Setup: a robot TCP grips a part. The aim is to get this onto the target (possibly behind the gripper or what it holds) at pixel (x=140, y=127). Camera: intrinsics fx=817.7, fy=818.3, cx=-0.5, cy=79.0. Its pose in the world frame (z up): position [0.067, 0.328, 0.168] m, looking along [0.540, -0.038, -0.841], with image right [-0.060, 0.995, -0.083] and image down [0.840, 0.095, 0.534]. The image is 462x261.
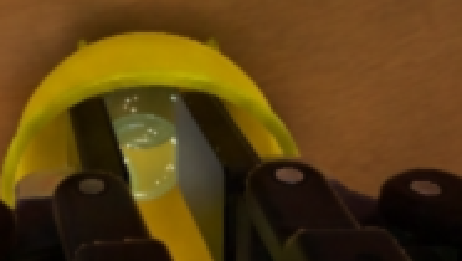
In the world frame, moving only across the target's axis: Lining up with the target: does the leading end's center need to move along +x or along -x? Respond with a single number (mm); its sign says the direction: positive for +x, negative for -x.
-3.0
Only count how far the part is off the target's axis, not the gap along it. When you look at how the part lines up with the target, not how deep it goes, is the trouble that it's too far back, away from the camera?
Yes
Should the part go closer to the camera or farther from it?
Closer
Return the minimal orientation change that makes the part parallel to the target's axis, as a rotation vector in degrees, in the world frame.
[6, 11, 0]
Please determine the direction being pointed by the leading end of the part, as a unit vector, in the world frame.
[0.20, -0.10, -0.97]
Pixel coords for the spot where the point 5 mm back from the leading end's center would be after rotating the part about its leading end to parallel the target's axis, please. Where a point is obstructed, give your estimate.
(137,167)
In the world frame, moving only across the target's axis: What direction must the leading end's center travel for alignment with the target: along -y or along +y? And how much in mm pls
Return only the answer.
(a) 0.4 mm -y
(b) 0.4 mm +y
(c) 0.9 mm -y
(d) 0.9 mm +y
d
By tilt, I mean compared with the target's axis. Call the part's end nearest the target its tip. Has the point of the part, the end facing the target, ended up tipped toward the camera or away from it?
Away from it
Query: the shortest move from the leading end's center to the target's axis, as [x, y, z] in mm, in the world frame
[-3.0, 0.9, 0.0]
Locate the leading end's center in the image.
(136,152)
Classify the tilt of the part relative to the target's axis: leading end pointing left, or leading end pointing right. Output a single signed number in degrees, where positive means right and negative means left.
-8
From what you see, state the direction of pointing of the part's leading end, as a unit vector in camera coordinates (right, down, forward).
[-0.03, -0.36, 0.93]
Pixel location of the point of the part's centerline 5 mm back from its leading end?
(140,163)
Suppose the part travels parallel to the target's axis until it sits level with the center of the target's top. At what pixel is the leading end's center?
(134,137)
